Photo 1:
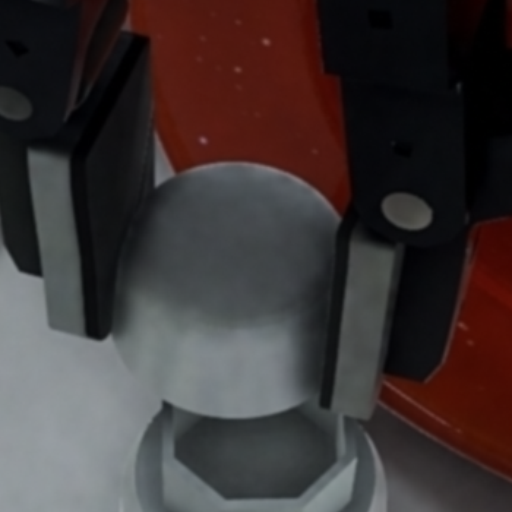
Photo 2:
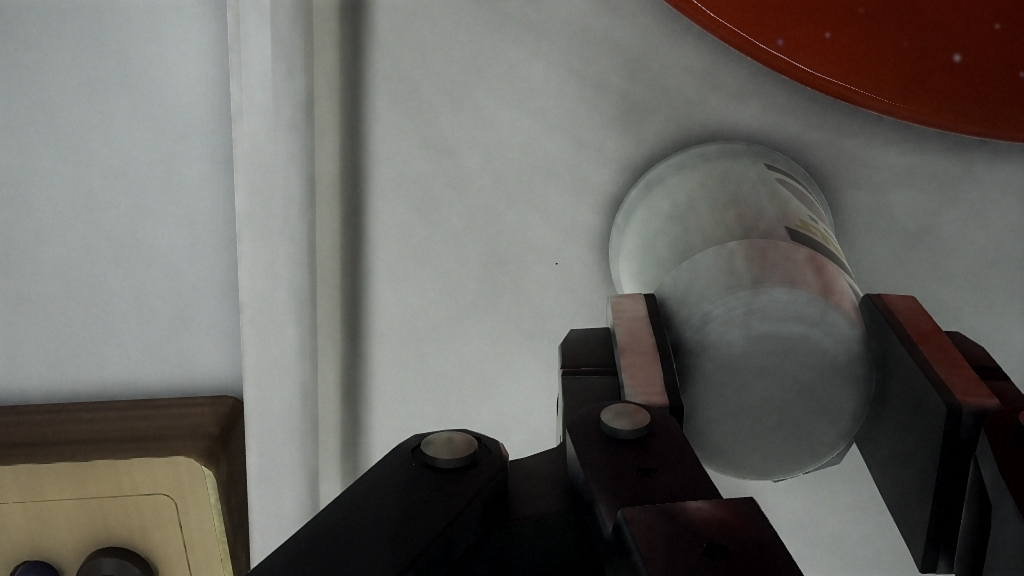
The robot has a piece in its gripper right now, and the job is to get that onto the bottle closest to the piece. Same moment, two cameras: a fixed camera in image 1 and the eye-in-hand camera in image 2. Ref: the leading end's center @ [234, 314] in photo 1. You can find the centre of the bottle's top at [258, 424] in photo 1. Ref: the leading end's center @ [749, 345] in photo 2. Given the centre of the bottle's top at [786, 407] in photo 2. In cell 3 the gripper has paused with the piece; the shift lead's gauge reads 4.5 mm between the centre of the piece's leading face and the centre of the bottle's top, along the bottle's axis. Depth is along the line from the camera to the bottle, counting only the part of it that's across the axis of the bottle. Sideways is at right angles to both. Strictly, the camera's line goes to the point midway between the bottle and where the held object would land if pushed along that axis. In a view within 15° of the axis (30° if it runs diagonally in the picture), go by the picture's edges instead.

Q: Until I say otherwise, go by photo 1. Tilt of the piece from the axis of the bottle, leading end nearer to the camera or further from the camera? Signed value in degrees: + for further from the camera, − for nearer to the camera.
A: 0
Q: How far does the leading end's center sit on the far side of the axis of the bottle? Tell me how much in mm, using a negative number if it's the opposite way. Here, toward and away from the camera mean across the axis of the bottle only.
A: 14.0
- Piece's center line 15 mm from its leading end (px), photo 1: [237, 242]
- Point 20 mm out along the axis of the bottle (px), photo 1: [263, 335]
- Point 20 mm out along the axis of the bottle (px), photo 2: [816, 479]
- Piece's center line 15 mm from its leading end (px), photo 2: [768, 394]
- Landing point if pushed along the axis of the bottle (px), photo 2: [743, 331]
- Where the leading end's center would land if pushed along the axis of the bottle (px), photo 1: [234, 334]
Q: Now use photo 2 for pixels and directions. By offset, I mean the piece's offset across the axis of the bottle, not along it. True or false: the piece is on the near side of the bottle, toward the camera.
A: True
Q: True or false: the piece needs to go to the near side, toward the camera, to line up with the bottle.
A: False
